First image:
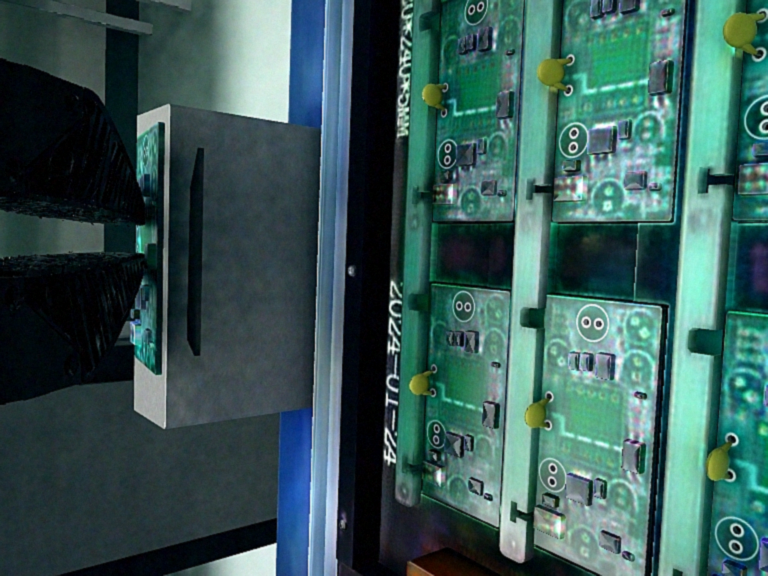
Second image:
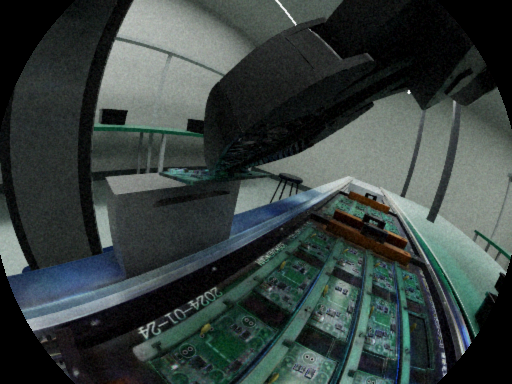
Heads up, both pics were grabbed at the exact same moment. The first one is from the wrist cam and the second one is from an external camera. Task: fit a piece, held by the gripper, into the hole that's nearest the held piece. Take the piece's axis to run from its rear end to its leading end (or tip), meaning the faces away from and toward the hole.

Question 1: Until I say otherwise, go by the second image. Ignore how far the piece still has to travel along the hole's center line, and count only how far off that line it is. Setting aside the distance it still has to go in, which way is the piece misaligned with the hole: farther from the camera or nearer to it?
Nearer
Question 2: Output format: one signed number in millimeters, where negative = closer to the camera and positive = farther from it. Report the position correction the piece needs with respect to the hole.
8
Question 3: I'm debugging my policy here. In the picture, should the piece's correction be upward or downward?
Downward
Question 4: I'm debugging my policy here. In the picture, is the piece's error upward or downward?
Upward
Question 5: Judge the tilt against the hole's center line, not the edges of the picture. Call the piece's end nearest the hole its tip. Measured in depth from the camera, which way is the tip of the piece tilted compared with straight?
Away from the camera
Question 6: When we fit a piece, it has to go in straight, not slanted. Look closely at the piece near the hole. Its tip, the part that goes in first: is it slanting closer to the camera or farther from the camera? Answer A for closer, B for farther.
B
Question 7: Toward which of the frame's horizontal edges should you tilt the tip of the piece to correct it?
Toward the top edge
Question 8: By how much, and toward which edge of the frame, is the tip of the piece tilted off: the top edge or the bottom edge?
8° toward the bottom edge
